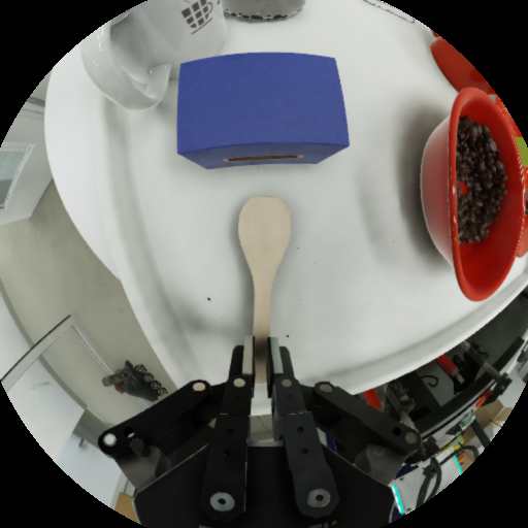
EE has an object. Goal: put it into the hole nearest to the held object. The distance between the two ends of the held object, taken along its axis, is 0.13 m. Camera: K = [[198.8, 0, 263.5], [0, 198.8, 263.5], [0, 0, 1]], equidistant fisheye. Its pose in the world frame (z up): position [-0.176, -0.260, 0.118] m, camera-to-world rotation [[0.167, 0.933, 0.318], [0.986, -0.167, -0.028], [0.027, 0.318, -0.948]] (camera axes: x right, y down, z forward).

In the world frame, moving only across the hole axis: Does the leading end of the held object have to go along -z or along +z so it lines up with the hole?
+z
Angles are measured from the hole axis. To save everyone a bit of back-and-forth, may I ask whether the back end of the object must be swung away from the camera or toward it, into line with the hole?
Away
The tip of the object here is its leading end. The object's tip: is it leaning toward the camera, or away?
away
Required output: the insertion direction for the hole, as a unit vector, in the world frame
[-0.99, 0.11, 0.00]
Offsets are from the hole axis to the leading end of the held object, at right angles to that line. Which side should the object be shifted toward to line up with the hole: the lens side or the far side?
the lens side
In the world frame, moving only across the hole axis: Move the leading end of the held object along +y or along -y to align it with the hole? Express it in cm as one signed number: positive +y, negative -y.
0.0
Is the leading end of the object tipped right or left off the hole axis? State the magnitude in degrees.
5 degrees right
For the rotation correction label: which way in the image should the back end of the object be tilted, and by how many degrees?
Right, 5°
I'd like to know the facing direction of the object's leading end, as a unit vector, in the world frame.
[-0.97, 0.20, -0.14]
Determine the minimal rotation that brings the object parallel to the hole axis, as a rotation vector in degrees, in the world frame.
[1, 8, 5]
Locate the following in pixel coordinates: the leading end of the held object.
(265, 195)
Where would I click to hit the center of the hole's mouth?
(263, 157)
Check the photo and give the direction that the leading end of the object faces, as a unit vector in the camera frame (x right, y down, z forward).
[0.03, -0.98, -0.18]
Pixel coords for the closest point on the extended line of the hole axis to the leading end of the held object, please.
(265, 195)
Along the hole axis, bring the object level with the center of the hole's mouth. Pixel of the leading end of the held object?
(263, 161)
